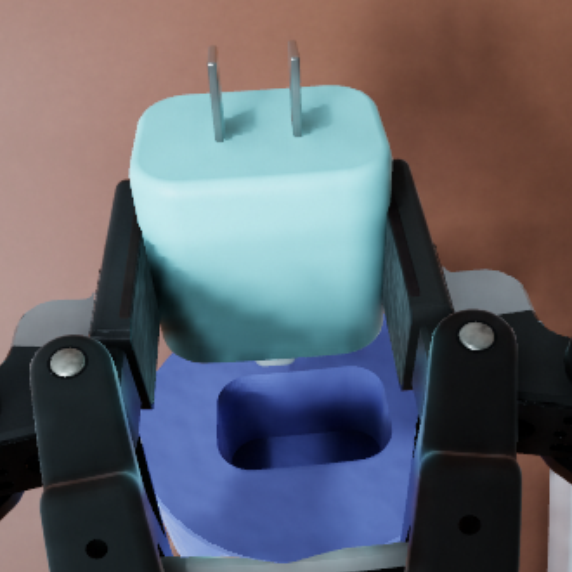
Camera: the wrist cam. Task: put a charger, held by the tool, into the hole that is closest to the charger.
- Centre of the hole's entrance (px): (302,416)
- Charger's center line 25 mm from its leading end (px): (269,278)
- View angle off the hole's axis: 34°
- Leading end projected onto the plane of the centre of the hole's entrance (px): (286,447)

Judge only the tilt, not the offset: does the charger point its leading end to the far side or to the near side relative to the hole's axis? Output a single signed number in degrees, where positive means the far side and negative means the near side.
0

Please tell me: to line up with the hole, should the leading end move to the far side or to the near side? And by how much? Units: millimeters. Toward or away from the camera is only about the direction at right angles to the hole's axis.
9.2 mm to the far side

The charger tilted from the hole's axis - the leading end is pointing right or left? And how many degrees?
1° left
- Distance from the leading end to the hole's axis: 10.4 mm
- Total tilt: 1°
